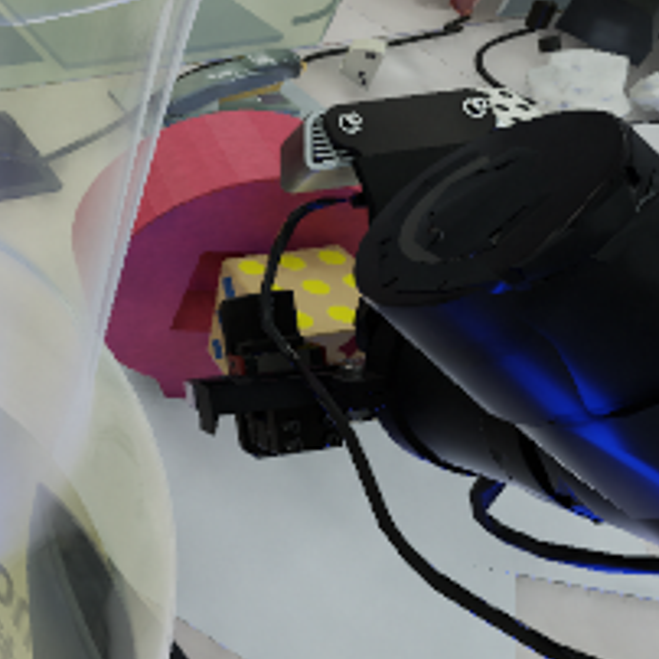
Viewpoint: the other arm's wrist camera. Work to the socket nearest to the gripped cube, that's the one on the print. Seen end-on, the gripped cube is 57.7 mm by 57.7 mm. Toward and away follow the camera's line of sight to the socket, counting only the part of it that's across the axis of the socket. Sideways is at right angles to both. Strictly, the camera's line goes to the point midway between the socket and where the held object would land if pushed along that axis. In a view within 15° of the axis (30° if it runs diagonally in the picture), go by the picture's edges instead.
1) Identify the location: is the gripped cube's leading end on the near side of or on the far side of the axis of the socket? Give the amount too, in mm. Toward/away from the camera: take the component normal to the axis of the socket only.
Can't tell exactly from this view: somewhere between 7 mm to the near side and 4 mm to the far side. I'd look again from closer, or from another side.

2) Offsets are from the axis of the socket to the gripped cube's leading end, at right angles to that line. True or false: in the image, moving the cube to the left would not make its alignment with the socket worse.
True

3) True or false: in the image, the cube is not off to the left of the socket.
True

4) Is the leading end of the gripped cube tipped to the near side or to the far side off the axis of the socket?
far side

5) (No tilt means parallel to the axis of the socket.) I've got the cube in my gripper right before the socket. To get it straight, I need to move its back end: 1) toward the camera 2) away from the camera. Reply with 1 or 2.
2
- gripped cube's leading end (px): x=270, y=299
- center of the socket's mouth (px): x=241, y=294
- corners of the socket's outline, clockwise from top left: x=202, y=251, x=321, y=254, x=277, y=333, x=168, y=330
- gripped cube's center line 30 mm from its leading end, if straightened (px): x=295, y=346
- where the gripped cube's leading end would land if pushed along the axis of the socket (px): x=262, y=284
